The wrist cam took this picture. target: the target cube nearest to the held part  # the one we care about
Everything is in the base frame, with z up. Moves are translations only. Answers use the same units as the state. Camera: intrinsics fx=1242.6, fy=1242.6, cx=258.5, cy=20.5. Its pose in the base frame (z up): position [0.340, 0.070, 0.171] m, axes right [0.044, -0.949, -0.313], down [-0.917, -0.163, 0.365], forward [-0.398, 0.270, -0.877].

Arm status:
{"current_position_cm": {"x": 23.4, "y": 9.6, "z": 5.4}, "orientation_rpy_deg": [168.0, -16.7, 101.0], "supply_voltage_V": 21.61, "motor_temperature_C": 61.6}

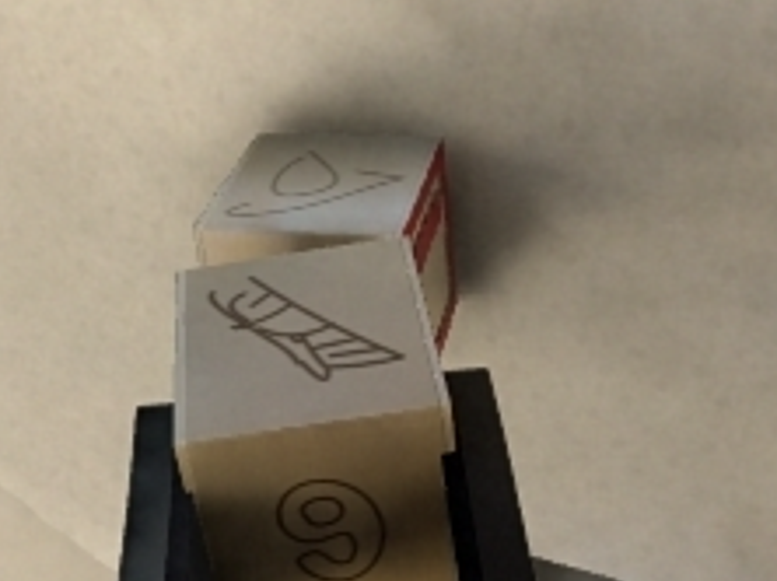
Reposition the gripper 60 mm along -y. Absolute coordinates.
{"x": 23.4, "y": 3.6, "z": 5.4}
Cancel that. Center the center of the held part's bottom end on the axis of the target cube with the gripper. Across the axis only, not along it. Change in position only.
{"x": -0.4, "y": 0.2, "z": 0.0}
